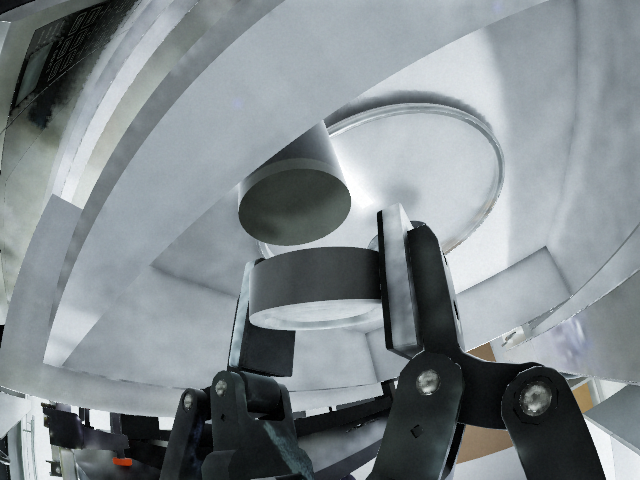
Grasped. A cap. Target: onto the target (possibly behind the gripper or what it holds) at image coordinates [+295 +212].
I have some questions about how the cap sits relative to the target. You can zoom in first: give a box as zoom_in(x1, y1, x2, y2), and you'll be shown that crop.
zoom_in(170, 110, 460, 400)
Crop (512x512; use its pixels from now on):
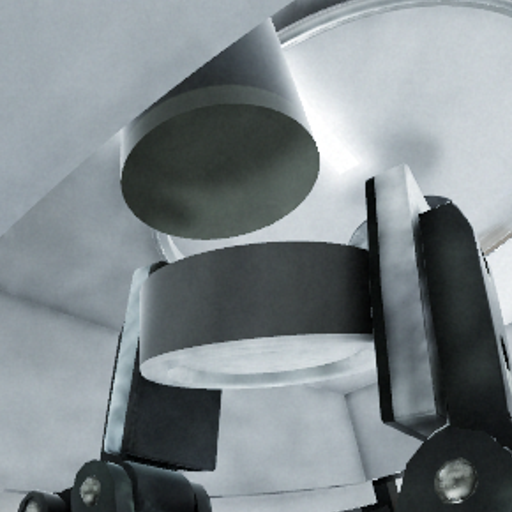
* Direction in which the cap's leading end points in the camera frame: [-0.08, -0.90, 0.43]
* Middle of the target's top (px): (222, 181)
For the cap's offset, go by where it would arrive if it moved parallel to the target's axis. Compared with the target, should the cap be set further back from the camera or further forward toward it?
Further back
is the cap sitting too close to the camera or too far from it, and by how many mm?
too close to the camera, 3.7 mm
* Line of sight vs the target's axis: 49 deg
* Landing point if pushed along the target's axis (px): (239, 165)
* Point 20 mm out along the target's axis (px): (237, 266)
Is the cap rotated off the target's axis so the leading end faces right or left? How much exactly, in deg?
7 deg right
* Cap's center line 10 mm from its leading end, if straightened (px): (279, 348)
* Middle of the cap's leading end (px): (266, 292)
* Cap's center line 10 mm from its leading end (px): (272, 352)
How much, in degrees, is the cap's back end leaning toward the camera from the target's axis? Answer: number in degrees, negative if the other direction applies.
-9
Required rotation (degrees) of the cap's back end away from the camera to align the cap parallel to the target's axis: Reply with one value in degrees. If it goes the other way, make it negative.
-9
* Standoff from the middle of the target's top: 28.1 mm
